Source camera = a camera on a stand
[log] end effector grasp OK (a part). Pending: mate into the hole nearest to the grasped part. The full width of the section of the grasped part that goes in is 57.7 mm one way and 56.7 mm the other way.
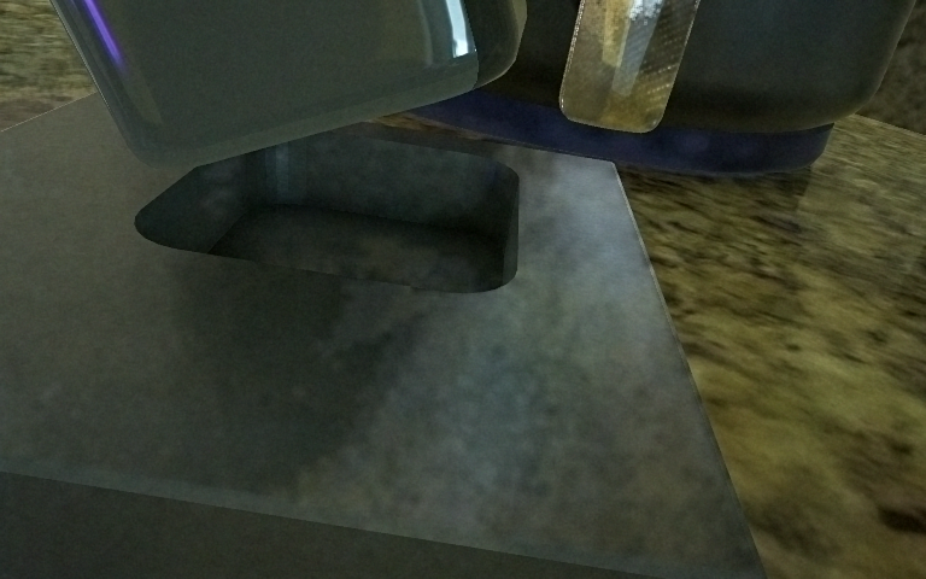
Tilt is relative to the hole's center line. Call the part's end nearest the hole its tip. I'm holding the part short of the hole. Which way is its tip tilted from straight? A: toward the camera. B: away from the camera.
A

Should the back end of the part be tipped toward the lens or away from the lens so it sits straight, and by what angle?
Toward the lens, 6.7°

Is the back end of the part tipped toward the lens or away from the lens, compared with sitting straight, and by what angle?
Away from the lens, 6.7°

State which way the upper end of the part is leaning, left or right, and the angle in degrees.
Left, 23.2 degrees

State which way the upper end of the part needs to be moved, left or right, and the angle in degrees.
Right, 23.2 degrees
